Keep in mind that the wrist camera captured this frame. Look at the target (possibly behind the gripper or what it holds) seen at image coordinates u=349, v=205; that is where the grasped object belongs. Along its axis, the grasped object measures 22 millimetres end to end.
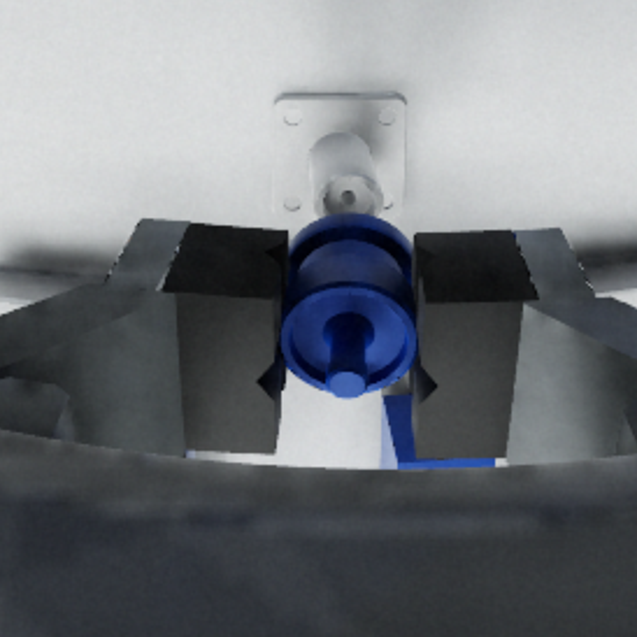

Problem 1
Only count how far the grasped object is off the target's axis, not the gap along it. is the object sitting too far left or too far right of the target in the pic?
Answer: too far left

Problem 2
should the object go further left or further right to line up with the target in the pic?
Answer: further right

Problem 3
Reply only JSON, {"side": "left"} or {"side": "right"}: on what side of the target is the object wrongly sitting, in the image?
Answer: {"side": "left"}

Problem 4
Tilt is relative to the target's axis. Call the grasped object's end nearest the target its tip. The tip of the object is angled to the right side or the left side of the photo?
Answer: It is angled to the right side.

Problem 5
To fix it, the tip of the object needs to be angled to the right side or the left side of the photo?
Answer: It needs to be angled to the left side.

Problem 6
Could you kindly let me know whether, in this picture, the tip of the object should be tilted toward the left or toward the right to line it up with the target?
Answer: The tip should be tilted toward the left.

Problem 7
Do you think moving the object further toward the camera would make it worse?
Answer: No

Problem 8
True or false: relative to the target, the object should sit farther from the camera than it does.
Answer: False
